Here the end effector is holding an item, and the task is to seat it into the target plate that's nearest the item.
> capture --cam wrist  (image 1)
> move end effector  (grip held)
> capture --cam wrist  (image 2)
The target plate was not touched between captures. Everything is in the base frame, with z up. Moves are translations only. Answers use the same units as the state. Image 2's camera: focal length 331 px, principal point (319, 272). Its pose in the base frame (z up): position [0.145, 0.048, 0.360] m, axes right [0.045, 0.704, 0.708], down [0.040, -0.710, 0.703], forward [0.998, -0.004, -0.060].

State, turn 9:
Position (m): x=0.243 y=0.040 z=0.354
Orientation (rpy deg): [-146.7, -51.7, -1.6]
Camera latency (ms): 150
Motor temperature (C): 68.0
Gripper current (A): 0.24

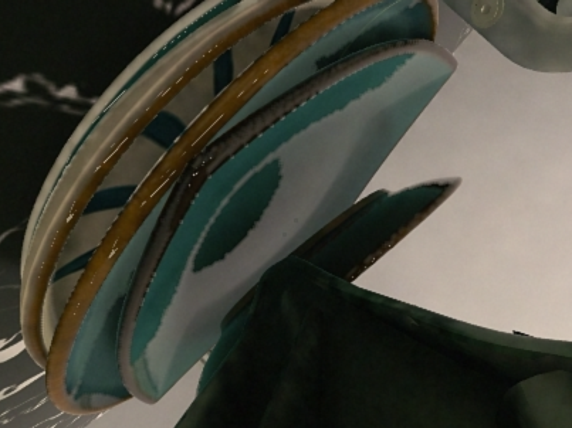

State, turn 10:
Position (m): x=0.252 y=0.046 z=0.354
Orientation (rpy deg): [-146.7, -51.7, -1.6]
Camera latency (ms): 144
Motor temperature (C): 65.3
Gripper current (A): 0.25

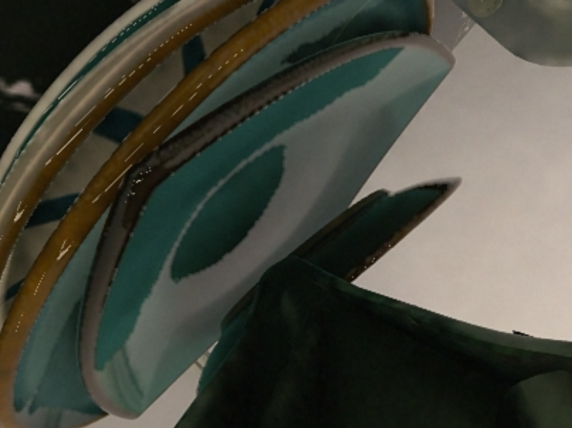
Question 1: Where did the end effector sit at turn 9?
x=0.243 y=0.040 z=0.354
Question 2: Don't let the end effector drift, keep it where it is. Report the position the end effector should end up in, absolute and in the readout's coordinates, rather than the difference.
x=0.252 y=0.046 z=0.354
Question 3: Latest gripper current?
0.25 A
